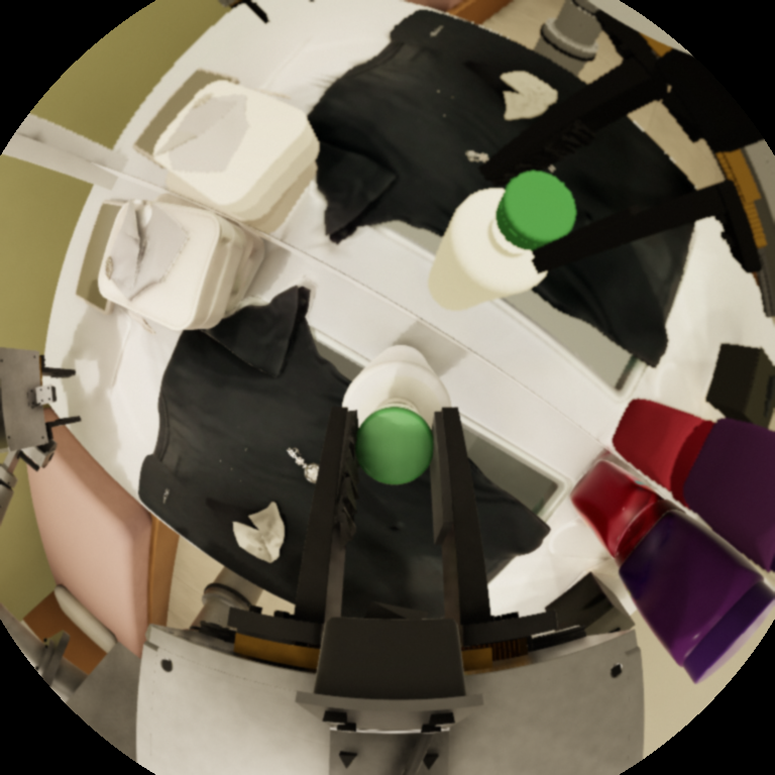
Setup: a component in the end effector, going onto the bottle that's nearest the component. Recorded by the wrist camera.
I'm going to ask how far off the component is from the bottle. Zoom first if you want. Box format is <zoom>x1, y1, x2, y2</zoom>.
<zoom>340, 400, 450, 510</zoom>
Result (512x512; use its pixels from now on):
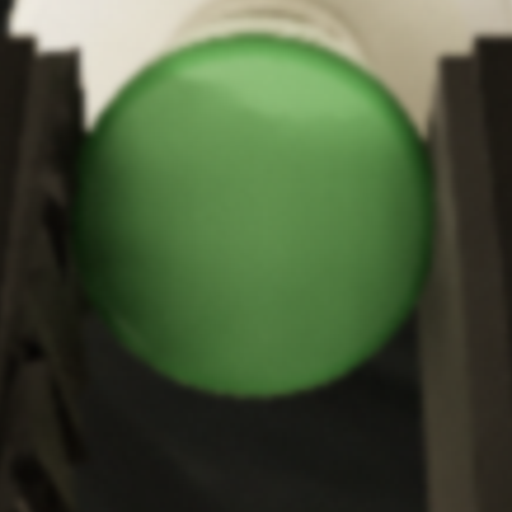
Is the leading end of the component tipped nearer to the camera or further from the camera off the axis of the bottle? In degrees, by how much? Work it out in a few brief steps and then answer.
If it were straight, the component would be seen about 20° from end-on
It's seen about 10° from end-on
Its rear end leans 20 - 10 = 10° nearer to the camera, so its leading end points further from the camera
Answer: 10° further
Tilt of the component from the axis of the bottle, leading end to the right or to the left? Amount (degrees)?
0°
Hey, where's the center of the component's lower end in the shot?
(256, 173)
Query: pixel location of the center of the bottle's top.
(263, 119)
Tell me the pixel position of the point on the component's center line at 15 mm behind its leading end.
(254, 200)
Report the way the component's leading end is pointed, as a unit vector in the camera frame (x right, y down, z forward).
[0.03, -0.01, 1.00]
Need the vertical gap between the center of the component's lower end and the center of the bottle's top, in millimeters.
18.8
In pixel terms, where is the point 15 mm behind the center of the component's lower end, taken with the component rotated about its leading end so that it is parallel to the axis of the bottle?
(253, 227)
